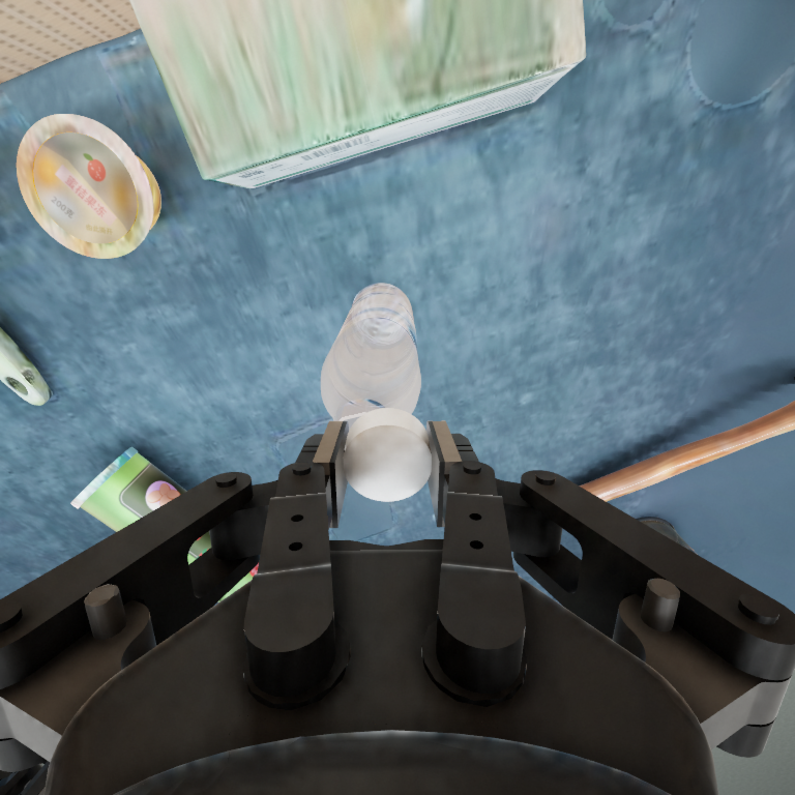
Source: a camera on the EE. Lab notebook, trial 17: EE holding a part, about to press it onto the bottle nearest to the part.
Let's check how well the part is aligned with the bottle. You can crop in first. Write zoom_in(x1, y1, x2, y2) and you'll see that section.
zoom_in(310, 360, 490, 540)
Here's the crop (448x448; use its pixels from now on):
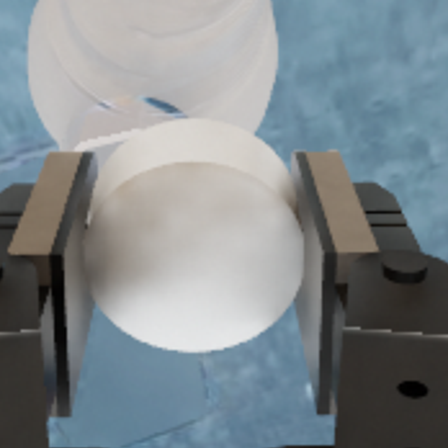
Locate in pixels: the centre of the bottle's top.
(129, 198)
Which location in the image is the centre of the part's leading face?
(194, 211)
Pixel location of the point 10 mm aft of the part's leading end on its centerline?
(193, 248)
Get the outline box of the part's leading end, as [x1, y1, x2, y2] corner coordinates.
[91, 119, 297, 297]
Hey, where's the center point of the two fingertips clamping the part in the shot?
(194, 228)
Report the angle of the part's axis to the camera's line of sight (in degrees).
30°
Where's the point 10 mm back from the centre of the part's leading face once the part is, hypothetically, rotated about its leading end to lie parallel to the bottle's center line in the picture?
(192, 248)
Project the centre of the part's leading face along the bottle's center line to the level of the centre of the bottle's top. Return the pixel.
(196, 167)
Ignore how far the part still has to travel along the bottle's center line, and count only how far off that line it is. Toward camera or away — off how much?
6.9 mm toward the camera.
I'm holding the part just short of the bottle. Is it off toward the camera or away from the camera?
It's off toward the camera.
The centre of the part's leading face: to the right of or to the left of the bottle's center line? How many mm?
right, 10.1 mm
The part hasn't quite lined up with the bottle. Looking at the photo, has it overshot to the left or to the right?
It has overshot to the right.
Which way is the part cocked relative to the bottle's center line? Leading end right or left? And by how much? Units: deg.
left, 1°
